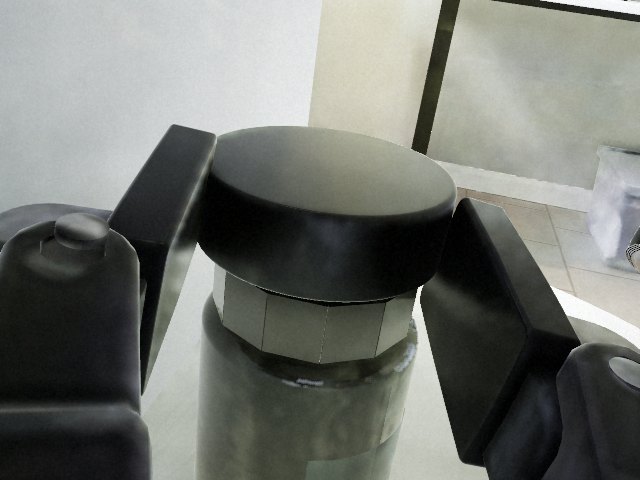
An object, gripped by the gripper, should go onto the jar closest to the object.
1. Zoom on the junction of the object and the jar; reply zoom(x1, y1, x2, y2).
zoom(110, 0, 500, 390)
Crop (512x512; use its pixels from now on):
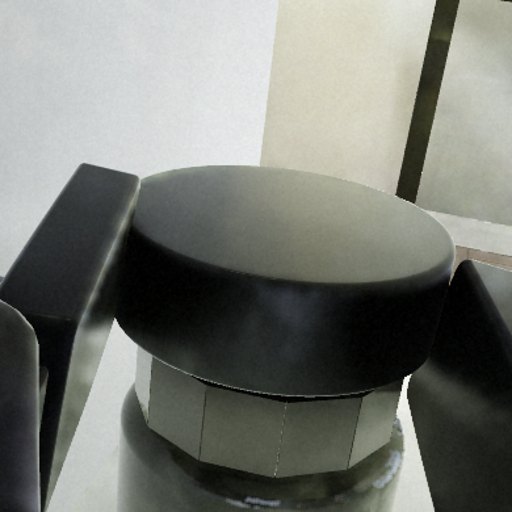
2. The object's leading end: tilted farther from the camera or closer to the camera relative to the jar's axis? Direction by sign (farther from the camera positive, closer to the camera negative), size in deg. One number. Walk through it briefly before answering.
If it were straight, the object would be seen about 65° from end-on
It's seen about 64° from end-on
Its back end leans 65 - 64 = 1° closer to the camera, so its leading end points farther from the camera
Answer: +1
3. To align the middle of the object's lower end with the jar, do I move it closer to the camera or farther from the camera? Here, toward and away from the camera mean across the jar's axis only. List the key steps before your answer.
Leading end at (273, 312), jar at (276, 329)
Gap along the axis ≈ 3.6 mm
Pushed straight on, it lands at (270, 335)
Its miss has a component of 6.8 px closer to the camera
Scale that way ≈ 3.19 px/mm
Offset = 6.8 / 3.19 = 2.1 mm
Answer: Farther
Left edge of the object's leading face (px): (113, 291)
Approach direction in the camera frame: [-0.13, 0.89, 0.43]
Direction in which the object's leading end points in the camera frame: [-0.12, 0.89, 0.44]
